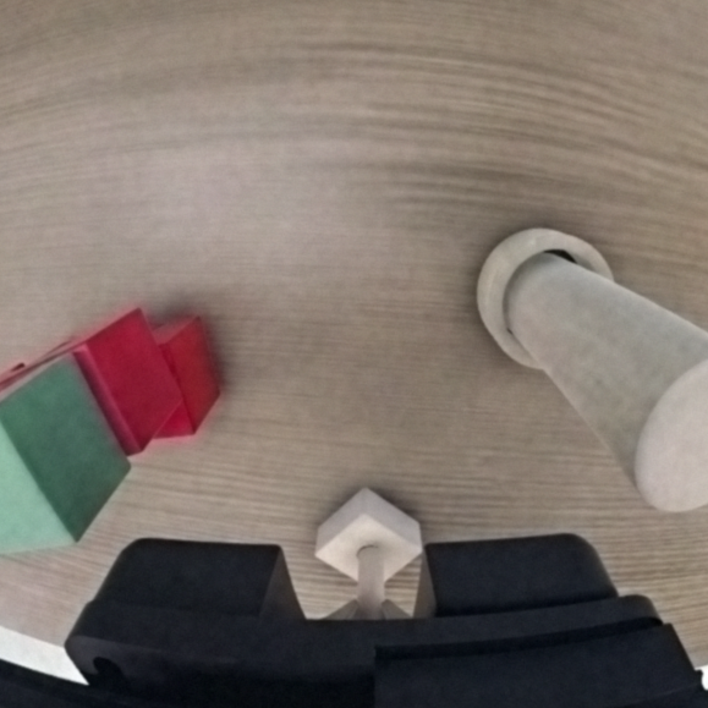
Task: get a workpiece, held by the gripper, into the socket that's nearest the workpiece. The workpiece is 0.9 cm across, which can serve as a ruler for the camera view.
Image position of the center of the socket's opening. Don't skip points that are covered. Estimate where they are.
[369, 555]
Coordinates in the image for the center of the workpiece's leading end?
[371, 554]
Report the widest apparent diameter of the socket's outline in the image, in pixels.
25 px
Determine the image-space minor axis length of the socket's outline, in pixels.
18 px
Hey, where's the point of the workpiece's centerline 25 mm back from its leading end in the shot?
[370, 608]
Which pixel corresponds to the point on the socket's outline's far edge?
[369, 564]
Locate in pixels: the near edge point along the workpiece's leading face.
[371, 546]
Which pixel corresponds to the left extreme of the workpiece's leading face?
[358, 554]
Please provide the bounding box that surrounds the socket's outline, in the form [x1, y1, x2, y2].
[357, 546, 382, 564]
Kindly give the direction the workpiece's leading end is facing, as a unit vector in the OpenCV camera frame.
[0.04, -0.44, 0.90]
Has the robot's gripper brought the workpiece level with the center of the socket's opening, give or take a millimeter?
no
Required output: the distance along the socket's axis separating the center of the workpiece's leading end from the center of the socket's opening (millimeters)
3.5 mm
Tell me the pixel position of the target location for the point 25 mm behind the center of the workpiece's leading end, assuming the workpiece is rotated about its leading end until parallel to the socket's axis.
[370, 607]
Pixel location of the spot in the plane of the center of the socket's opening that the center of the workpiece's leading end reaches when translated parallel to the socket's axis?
[371, 548]
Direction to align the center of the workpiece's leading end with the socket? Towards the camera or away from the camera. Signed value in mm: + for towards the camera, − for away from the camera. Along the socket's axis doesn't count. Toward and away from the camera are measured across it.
-4.0
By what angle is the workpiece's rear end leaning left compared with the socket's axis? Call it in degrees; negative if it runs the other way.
0
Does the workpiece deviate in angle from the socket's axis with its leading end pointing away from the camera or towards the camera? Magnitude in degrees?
towards, 2°
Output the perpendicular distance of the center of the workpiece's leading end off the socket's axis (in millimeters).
4.0 mm
